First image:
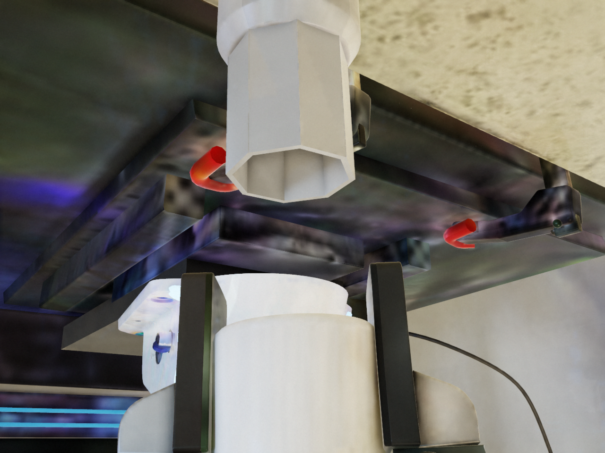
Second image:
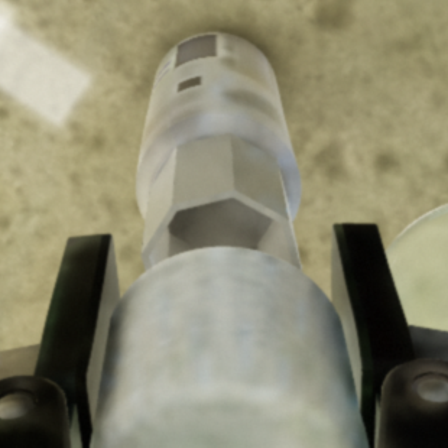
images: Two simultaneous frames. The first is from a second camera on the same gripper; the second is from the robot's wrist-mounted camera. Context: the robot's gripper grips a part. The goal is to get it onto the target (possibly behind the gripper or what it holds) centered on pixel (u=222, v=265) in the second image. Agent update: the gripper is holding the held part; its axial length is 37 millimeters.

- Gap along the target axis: 35.0 mm
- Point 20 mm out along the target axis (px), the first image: (293, 258)
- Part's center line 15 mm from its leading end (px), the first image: (298, 401)
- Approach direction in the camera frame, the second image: [0.00, -0.32, 0.95]
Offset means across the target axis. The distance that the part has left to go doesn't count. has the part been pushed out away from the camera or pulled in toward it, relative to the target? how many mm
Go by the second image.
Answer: pulled in toward the camera, 3.9 mm
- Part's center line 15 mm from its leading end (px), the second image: (225, 403)
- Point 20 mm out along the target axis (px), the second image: (224, 318)
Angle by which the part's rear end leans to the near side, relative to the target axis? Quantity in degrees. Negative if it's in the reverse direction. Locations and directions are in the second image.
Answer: -1
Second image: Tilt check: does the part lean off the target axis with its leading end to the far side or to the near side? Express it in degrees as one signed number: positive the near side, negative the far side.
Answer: 1
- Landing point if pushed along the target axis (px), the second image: (221, 245)
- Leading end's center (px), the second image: (225, 344)
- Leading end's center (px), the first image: (295, 330)
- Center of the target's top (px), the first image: (291, 176)
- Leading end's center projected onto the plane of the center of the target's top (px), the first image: (292, 184)
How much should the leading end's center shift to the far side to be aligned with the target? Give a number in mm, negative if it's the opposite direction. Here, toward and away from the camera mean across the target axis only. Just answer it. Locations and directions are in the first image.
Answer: -3.9
